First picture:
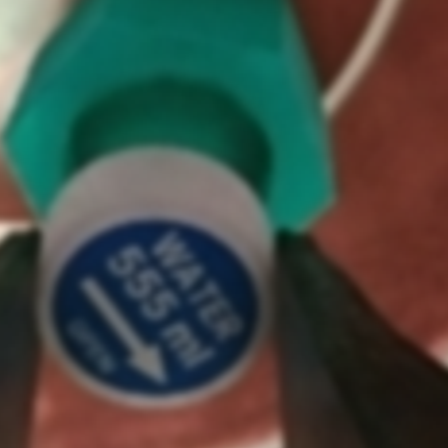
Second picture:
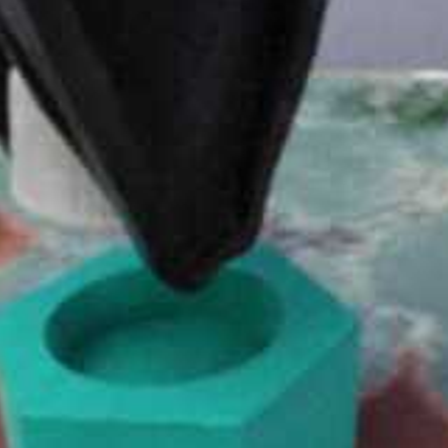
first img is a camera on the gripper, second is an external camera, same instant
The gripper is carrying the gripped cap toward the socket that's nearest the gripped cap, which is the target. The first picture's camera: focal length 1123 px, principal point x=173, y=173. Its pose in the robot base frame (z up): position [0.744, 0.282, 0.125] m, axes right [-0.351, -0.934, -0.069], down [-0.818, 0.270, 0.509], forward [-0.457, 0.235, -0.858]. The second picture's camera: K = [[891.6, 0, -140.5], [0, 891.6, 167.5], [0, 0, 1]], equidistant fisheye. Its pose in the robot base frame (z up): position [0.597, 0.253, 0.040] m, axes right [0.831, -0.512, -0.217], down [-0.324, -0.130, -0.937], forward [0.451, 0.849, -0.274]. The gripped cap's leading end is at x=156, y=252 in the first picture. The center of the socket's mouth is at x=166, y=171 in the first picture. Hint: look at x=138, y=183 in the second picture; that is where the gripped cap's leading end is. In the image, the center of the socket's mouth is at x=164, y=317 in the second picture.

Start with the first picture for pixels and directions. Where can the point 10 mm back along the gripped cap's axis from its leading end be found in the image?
x=155, y=291

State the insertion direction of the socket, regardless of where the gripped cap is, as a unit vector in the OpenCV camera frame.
[0.07, -0.51, 0.86]

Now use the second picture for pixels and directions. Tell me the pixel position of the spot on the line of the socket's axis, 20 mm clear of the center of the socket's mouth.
x=148, y=167

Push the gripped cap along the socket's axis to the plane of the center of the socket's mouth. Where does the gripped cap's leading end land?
x=153, y=321

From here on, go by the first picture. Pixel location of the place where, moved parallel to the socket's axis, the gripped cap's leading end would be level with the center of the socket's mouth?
x=167, y=180

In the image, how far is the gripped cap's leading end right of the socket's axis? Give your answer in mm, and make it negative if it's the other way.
0

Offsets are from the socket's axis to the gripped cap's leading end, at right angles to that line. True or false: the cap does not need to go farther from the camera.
True

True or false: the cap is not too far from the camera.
False

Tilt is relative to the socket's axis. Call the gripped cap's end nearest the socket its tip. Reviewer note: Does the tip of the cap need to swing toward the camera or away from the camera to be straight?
The tip needs to swing 7° toward the camera.

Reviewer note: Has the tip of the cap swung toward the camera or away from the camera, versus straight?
The tip has swung 7° away from the camera.

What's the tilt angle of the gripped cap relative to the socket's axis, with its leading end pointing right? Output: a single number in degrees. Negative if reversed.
-3

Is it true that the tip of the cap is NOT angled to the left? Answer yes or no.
no

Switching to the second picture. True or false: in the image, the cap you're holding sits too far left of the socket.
True

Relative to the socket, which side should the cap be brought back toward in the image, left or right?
Right
